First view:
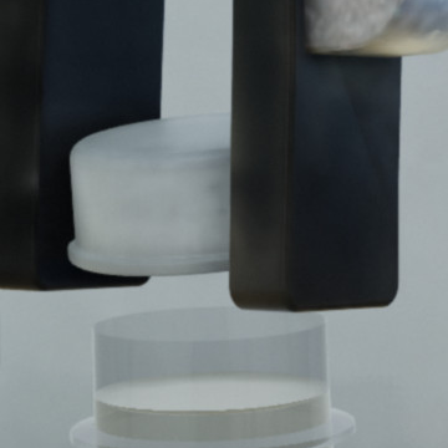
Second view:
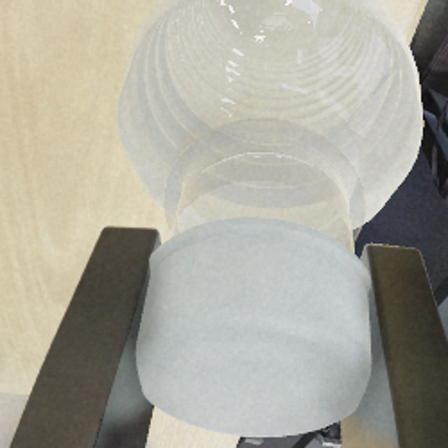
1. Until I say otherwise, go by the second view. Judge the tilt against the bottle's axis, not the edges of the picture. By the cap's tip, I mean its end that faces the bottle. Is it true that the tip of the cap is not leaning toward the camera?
No
